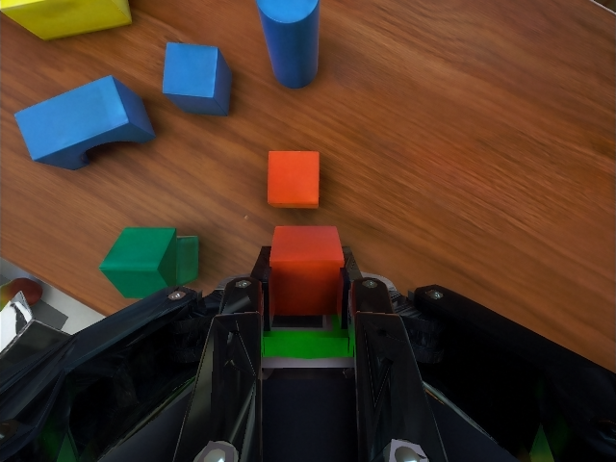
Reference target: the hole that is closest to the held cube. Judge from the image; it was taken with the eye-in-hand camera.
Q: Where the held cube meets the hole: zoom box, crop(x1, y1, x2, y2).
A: crop(230, 190, 400, 360)
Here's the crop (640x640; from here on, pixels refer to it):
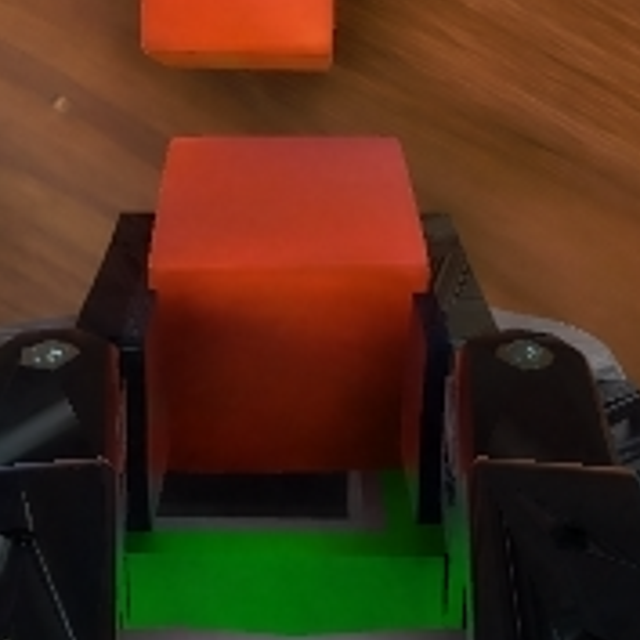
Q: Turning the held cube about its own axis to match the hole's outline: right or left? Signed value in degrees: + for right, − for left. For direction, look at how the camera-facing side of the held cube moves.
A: -2
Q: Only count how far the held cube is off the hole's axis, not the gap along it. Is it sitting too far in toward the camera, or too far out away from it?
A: Too far out away from it
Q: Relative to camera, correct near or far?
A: Near
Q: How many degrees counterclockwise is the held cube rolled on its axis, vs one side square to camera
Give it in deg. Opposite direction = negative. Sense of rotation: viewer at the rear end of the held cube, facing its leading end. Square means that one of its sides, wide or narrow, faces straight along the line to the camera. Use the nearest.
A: 1
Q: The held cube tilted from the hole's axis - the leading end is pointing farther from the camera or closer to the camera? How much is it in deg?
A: farther, 14°
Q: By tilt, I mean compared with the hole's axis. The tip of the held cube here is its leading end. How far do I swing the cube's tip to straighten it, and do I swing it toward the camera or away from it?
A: 14°, toward the camera
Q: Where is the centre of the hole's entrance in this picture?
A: (232, 446)
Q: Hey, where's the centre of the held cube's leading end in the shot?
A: (284, 388)
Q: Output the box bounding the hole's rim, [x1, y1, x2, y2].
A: [83, 388, 364, 519]
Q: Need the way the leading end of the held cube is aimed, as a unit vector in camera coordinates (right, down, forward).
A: [-0.01, 0.89, 0.46]
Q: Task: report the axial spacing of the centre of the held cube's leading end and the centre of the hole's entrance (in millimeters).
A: 4 mm
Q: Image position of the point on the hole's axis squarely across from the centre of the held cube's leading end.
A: (232, 413)
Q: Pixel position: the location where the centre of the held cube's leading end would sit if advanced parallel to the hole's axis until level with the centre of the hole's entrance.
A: (284, 420)
